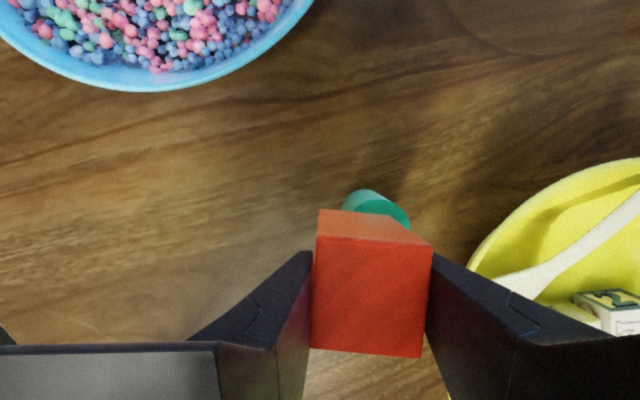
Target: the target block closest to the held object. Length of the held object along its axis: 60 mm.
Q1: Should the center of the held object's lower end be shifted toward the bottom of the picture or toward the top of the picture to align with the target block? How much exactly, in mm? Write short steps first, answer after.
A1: Leading end at [352, 247], target block at [378, 230]
Gap along the axis ≈ 12.8 mm
Pushed straight on, it lands at [349, 240]
Its miss has a component of 10.1 px toward the bottom of the picture
Scale that way ≈ 2.23 px/mm
Offset = 10.1 / 2.23 = 4.5 mm
Final answer: 4.5 mm up
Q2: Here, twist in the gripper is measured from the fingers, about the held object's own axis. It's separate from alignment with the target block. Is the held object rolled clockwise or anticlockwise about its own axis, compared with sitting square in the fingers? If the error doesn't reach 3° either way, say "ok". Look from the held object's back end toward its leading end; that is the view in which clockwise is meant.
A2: clockwise
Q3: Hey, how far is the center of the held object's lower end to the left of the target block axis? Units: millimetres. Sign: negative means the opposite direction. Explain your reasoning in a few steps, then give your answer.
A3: Leading end at [352, 247], target block at [378, 230]
Gap along the axis ≈ 12.8 mm
Pushed straight on, it lands at [349, 240]
Its miss has a component of 28.2 px to the left
Scale that way ≈ 2.26 px/mm
Offset = 28.2 / 2.26 = 12.5 mm
Final answer: 12.5
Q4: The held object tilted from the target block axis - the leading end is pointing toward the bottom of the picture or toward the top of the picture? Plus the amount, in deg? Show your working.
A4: Leading end at [352, 247]
50 mm back along its center line: [366, 284]
If it were straight, that would be at [366, 285]
The difference has a component of 1.4 px toward the top of the picture
At about 3.56 px/mm, that's 1.4 / 3.56 = 0.4 mm
Its back end leans asin(0.4 / 50) = 0° that way
Final answer: 0°
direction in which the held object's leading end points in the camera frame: [0.01, -0.08, 1.00]
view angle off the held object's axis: 13°
